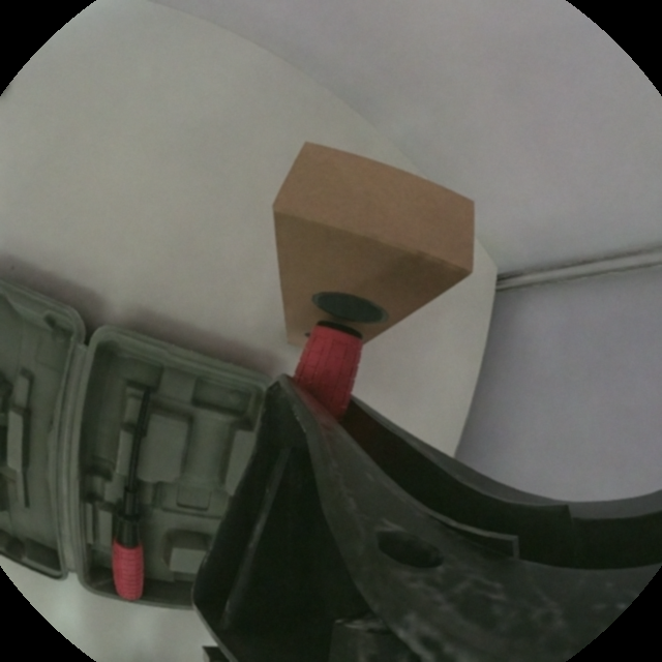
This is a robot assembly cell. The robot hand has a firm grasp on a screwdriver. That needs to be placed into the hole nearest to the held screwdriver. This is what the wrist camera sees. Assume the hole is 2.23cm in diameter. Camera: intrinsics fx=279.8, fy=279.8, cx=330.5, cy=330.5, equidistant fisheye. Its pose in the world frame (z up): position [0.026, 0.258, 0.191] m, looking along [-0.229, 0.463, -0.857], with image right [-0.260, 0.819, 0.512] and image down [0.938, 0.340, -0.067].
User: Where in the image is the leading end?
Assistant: (341, 324)

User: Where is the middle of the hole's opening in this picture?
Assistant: (349, 309)

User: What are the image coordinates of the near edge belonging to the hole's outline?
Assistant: (353, 297)

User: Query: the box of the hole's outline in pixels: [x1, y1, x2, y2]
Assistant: [317, 294, 383, 321]

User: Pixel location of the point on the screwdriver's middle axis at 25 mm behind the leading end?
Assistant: (320, 390)

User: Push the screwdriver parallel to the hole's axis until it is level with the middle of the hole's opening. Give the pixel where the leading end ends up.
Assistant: (343, 317)

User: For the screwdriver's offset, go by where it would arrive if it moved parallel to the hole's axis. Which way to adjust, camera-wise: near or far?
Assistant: Near.

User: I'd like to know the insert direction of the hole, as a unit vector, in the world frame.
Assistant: [-1.00, 0.00, 0.00]

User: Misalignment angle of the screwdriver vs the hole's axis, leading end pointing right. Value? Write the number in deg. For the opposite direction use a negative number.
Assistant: +3

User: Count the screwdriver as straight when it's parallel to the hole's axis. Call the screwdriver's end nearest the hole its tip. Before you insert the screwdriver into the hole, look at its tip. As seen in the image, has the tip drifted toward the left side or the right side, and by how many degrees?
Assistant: The right side, 3 degrees

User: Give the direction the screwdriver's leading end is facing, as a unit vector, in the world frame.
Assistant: [-0.99, -0.02, 0.12]

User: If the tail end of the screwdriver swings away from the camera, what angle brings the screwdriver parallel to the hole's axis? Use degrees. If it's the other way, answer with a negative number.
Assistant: -7

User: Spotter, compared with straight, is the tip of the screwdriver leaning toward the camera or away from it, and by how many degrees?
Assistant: Toward the camera, 7°

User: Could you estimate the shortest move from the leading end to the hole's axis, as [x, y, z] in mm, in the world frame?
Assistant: [0.0, -4.5, 10.2]

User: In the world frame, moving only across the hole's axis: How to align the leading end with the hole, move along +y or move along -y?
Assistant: -y
